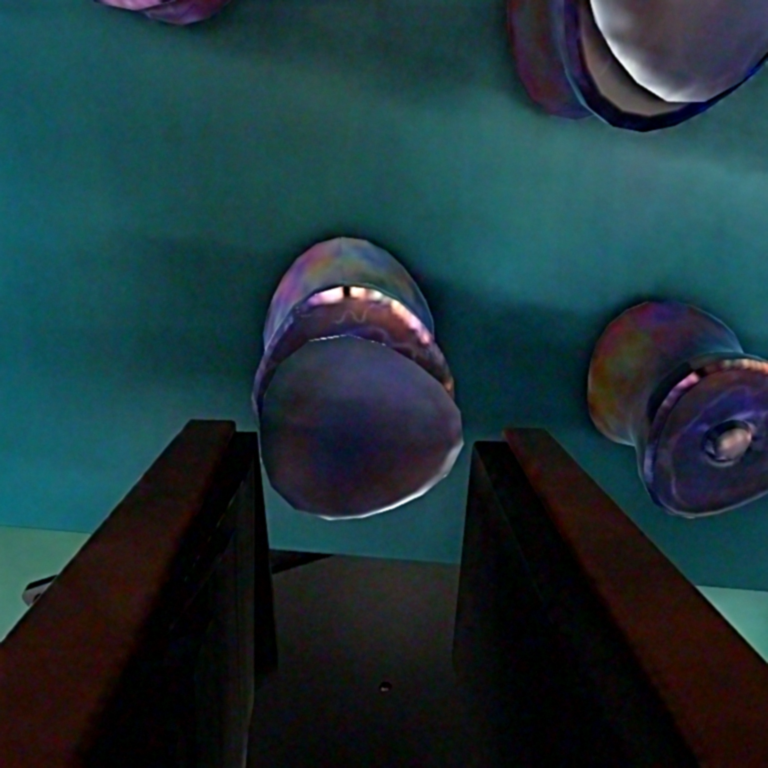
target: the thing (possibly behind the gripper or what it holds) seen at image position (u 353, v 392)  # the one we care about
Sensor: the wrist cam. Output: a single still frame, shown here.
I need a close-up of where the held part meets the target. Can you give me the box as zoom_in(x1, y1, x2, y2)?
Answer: zoom_in(200, 180, 550, 530)
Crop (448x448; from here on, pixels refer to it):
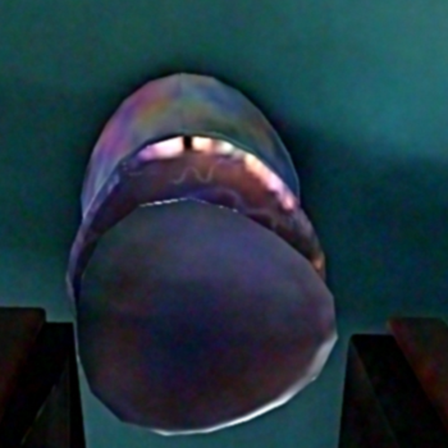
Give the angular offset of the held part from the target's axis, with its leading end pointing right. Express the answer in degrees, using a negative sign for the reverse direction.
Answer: 1
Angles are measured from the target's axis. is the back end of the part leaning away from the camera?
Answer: no
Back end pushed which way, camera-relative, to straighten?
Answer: Away from the camera.
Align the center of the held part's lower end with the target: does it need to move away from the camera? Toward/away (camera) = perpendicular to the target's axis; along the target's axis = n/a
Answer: Yes
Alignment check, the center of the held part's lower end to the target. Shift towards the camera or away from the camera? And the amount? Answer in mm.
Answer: Away, 0.7 mm
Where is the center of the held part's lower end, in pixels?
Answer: (200, 320)
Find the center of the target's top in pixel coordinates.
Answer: (195, 271)
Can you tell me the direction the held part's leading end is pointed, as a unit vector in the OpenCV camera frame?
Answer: [-0.05, -0.40, 0.91]
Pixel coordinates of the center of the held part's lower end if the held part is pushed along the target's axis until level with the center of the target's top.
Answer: (196, 265)
